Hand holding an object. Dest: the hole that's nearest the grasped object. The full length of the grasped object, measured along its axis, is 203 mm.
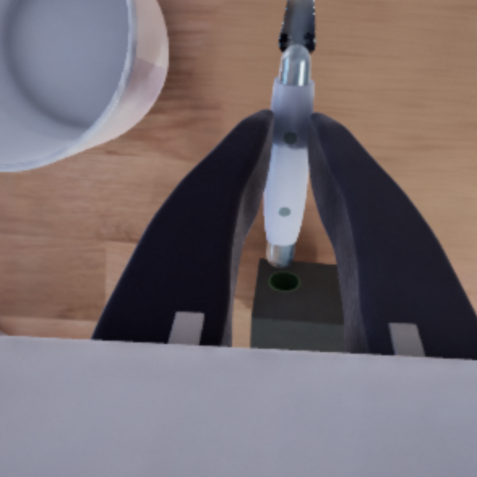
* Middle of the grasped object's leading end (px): (279,265)
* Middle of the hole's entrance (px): (284,281)
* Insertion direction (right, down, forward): [-0.06, 0.80, 0.60]
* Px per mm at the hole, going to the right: 2.1
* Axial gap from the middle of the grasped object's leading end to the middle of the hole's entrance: 11 mm
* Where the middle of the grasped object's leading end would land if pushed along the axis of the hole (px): (278,281)
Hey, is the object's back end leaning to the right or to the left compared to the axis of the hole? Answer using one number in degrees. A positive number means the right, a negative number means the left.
-0.1
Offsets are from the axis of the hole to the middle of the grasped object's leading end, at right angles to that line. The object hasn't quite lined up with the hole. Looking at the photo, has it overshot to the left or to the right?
It has overshot to the left.
